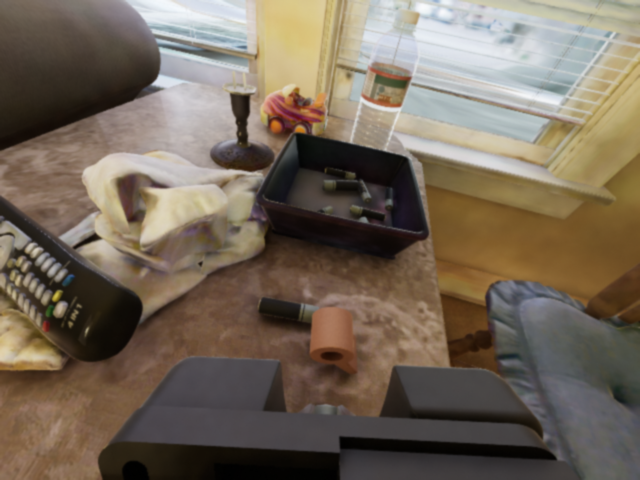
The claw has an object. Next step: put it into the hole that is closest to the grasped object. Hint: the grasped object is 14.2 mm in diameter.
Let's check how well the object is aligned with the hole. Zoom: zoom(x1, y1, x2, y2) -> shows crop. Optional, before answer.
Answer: zoom(260, 330, 370, 440)
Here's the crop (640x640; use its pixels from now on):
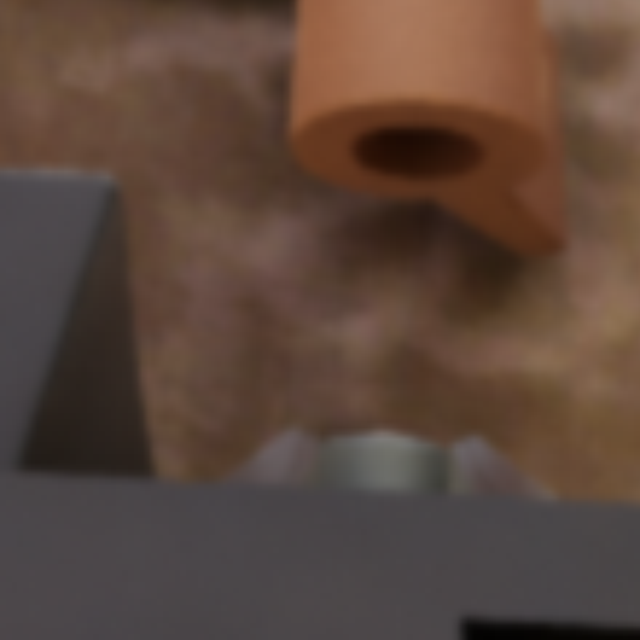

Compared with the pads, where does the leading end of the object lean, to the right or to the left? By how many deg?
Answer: Unclear from this view: somewhere between 18 degrees left and 14 degrees right. I'd look again from closer, or from another side.

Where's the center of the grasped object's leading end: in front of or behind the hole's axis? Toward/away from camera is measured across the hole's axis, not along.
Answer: In front

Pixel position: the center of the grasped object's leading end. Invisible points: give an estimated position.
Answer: [384, 438]

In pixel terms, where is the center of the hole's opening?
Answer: [417, 153]

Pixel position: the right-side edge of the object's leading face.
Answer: [456, 442]

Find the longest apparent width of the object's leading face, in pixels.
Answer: 143

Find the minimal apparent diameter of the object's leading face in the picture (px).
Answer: 34

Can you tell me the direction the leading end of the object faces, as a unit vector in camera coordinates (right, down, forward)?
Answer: [0.06, -0.71, 0.70]

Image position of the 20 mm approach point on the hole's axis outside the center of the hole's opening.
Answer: [415, 351]

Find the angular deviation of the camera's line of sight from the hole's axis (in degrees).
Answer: 69

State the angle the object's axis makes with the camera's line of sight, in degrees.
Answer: 79

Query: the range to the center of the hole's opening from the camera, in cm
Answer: 18.5 cm

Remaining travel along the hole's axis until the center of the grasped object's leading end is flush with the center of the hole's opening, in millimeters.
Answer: 28.9 mm

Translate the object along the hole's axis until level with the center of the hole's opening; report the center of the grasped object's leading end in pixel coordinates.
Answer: [392, 135]
